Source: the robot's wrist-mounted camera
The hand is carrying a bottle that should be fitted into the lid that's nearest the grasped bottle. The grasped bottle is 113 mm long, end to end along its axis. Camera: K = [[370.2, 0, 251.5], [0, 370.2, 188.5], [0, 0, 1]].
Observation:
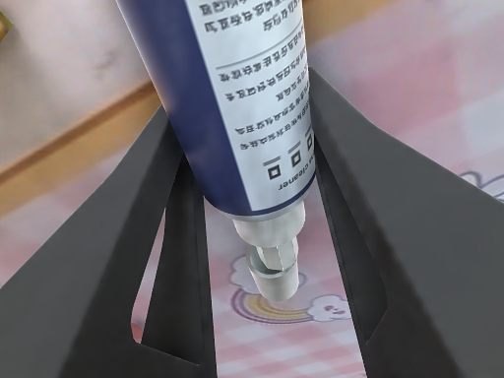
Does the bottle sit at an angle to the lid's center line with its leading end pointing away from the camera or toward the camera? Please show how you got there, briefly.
Leading end at [279, 253]
50 mm back along its center line: [251, 149]
If it were straight, that would be at [256, 152]
The difference has a component of 4.1 px away from the camera
At about 2.72 px/mm, that's 4.1 / 2.72 = 1.5 mm
Its back end leans asin(1.5 / 50) = 2° that way, so its leading end points toward the camera
So: toward
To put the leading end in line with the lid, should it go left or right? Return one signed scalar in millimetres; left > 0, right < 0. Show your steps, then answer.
Leading end at [279, 253], lid at [271, 255]
Gap along the axis ≈ 2.9 mm
Pushed straight in, it lands at [280, 257]
Its miss has a component of 8.3 px right
Scale that way ≈ 2.78 px/mm
Offset = 8.3 / 2.78 = 3.0 mm
So: 3.0
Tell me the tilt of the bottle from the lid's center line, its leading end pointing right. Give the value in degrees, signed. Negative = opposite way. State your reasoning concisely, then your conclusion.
Leading end at [279, 253]
50 mm back along its center line: [251, 149]
If it were straight, that would be at [256, 152]
The difference has a component of 3.9 px left
At about 3.96 px/mm, that's 3.9 / 3.96 = 1.0 mm
Its back end leans asin(1.0 / 50) = 1° that way, so its leading end points right
So: 1
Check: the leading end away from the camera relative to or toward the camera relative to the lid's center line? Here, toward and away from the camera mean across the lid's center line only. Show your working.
Leading end at [279, 253], lid at [271, 255]
Gap along the axis ≈ 2.9 mm
Pushed straight in, it lands at [280, 257]
Its miss has a component of 4.4 px toward the camera
Scale that way ≈ 2.44 px/mm
Offset = 4.4 / 2.44 = 1.8 mm
So: toward
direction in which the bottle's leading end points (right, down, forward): [0.19, 0.65, 0.73]
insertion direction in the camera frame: [0.17, 0.64, 0.75]
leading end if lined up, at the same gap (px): [269, 251]
